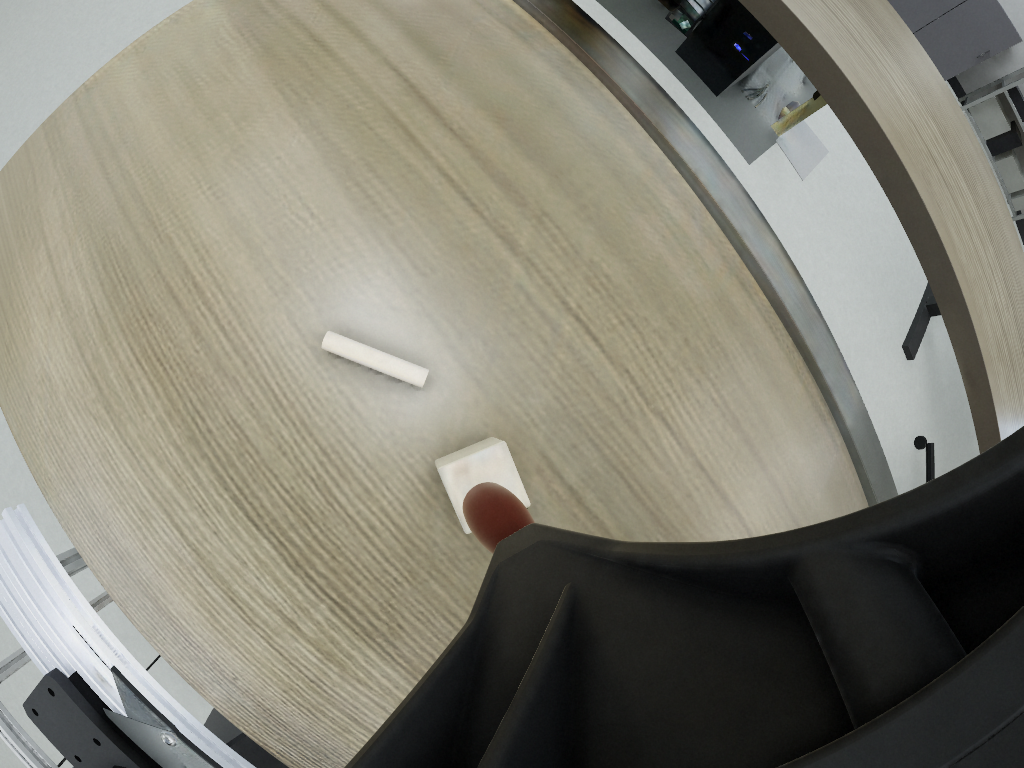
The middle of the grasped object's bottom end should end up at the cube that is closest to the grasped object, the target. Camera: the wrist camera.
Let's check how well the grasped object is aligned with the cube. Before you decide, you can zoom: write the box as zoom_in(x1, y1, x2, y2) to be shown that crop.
zoom_in(370, 430, 550, 610)
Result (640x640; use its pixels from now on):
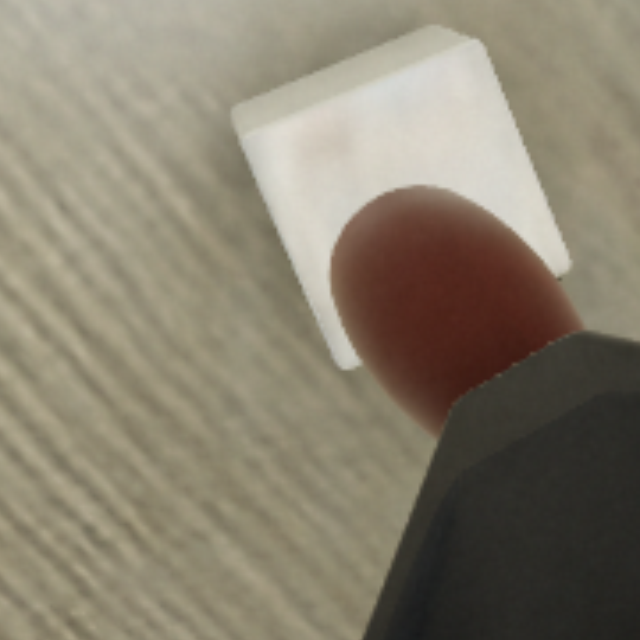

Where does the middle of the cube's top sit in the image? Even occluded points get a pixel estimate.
[411, 209]

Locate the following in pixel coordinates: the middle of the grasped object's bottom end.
[414, 267]

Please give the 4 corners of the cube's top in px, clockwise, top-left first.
[238, 140], [483, 38], [577, 271], [341, 376]

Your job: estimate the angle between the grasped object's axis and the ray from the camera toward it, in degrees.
22.9°

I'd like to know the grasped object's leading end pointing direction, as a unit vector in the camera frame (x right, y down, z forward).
[-0.29, -0.05, 0.95]

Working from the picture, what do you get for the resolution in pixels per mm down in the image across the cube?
8.8

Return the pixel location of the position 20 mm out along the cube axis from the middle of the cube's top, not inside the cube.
[445, 246]

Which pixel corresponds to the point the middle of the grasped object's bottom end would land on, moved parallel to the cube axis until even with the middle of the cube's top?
[387, 231]

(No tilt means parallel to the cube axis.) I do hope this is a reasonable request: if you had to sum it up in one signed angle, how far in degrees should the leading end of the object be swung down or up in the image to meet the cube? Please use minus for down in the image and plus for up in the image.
-5.3°

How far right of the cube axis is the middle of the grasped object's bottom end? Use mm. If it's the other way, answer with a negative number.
-3

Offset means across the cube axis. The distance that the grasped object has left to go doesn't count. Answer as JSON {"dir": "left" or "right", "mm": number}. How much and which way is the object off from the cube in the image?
{"dir": "left", "mm": 3}

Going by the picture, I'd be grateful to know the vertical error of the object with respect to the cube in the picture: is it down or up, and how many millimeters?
Down, 2 mm

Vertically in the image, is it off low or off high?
Low
